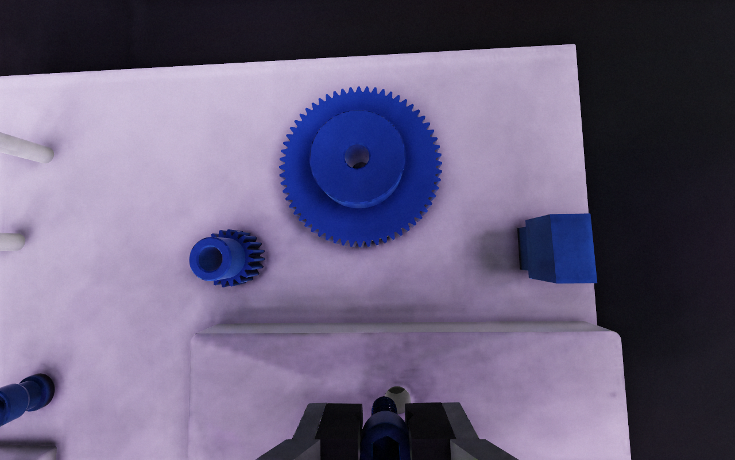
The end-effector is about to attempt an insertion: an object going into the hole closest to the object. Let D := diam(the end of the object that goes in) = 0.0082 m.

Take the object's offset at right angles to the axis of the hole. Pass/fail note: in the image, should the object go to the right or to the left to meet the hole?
To the right
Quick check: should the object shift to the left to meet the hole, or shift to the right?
It should shift to the right.
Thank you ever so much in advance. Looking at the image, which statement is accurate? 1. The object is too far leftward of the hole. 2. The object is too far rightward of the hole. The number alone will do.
1
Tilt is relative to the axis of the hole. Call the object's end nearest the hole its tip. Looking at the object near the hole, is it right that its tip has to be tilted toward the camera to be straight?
Yes
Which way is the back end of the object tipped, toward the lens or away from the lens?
Toward the lens
